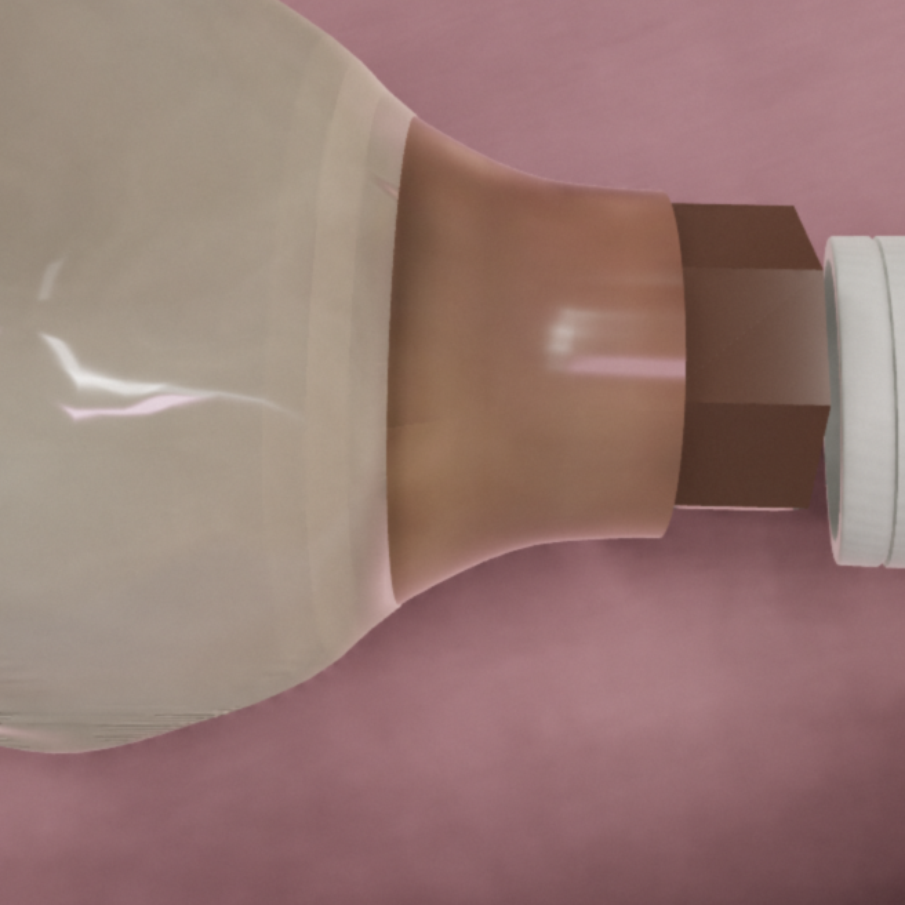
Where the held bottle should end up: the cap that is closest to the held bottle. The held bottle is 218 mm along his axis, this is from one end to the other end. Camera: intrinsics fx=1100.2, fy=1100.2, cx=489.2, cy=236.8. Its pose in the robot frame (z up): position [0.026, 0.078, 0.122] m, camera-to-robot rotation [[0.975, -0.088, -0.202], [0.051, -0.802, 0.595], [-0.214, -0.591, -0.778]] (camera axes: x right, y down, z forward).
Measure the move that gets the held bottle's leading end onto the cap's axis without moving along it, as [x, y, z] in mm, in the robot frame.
[0.2, 5.8, -16.8]
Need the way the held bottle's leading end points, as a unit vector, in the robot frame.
[0.97, 0.03, -0.22]
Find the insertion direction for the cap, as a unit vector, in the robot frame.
[1.00, -0.08, -0.01]
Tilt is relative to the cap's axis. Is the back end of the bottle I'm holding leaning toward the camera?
Yes.
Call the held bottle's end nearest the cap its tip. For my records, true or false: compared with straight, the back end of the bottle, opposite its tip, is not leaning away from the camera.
True
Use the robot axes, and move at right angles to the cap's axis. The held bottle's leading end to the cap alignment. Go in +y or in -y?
+y
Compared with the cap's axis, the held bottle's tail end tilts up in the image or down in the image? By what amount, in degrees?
0.6° up
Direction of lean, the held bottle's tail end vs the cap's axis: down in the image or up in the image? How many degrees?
0.6° up
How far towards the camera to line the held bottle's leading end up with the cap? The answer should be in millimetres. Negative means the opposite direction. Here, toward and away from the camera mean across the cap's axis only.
-17.5
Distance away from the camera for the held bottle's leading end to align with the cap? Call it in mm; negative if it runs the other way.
17.5
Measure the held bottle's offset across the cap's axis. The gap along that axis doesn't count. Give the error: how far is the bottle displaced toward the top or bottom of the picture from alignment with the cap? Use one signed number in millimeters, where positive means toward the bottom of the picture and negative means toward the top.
-3.1 mm
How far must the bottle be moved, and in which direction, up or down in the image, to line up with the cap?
3.1 mm down
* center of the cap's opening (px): [830, 396]
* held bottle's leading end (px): [785, 361]
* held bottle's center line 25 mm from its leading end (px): [482, 353]
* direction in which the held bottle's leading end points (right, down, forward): [1.00, 0.03, -0.01]
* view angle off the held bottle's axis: 75.3°
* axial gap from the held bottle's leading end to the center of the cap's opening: 4.5 mm
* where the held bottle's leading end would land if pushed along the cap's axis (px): [842, 361]
